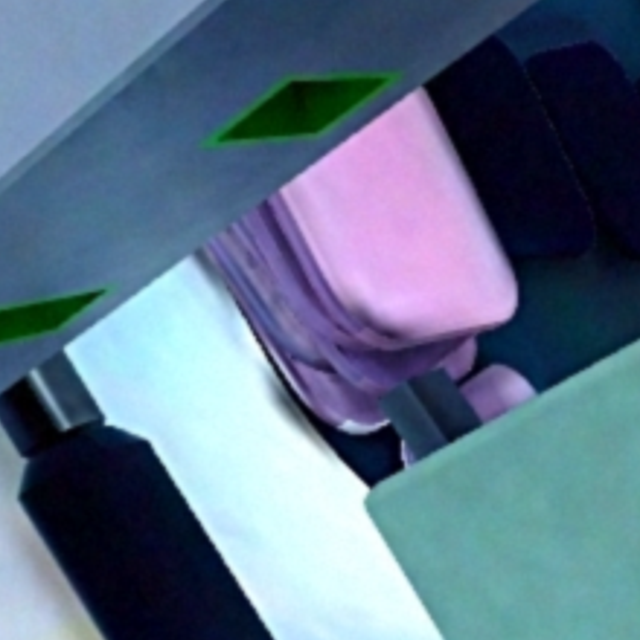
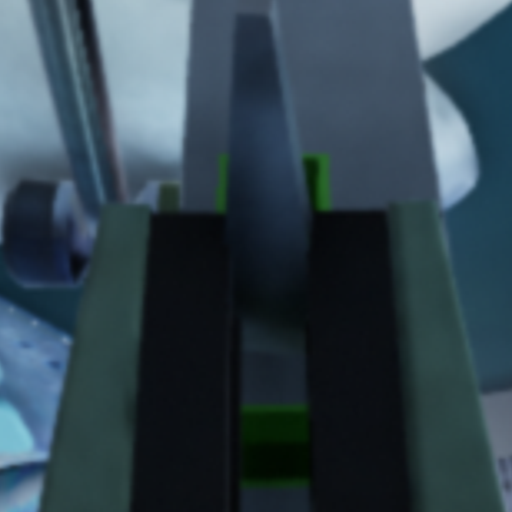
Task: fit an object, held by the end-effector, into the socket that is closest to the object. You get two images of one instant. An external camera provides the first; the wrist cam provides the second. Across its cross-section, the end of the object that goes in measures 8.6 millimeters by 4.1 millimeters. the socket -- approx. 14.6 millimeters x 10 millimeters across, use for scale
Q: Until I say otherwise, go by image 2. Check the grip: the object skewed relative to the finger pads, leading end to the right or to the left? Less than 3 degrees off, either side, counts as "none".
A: none

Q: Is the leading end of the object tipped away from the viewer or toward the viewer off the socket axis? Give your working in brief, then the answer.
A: If it were straight, the object would be seen about 25° from end-on
It's seen about 20° from end-on
Its rear end leans 25 - 20 = 5° toward the viewer, so its leading end points away from the viewer
Answer: away

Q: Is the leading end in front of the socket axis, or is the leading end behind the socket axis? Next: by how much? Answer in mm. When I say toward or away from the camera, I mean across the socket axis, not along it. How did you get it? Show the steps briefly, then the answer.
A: Image 2: leading end at (276, 338), socket at (280, 445)
Image 1: leading end at (410, 383), socket at (305, 108)
Let g be the gap along the axis, d the offset away from image 2's camera, and s the offset to the right in image 2
s ≈ -0.2 mm
In image 2 it looks 12.6 mm out along the axis: 0.33 g + 0.94 d = 12.6
In image 1 it looks 24.4 mm out along the axis: 0.97 g + 0.14 d - 0.21 s = 24.4
Solving: g = 24.4 mm, d = 4.8 mm
Answer: behind, 4.8 mm

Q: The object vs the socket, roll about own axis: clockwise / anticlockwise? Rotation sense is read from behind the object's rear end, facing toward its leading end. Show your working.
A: Across its leading end, its midline runs from (241, 335) to (311, 341)
Matched to the socket, that would run from (241, 338) to (311, 337)
So it's rolled about 7° clockwise
Answer: clockwise

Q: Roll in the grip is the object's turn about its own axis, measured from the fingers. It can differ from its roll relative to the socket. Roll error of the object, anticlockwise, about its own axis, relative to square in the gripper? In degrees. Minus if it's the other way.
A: -6

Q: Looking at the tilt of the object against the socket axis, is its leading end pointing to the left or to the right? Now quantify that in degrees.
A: right, 1 degree

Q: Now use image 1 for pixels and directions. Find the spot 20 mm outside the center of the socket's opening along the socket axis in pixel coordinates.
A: (421, 318)

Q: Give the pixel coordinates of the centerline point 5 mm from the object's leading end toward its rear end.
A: (441, 428)

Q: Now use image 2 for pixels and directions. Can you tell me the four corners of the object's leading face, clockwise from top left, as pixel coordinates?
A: (243, 320), (313, 325), (310, 356), (240, 350)

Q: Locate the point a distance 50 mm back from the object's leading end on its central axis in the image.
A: (260, 103)

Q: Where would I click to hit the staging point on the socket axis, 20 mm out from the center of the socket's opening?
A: (279, 390)

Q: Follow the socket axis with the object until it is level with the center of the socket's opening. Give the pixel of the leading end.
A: (278, 413)

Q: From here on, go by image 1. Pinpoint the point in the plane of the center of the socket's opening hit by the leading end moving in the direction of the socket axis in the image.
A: (270, 136)
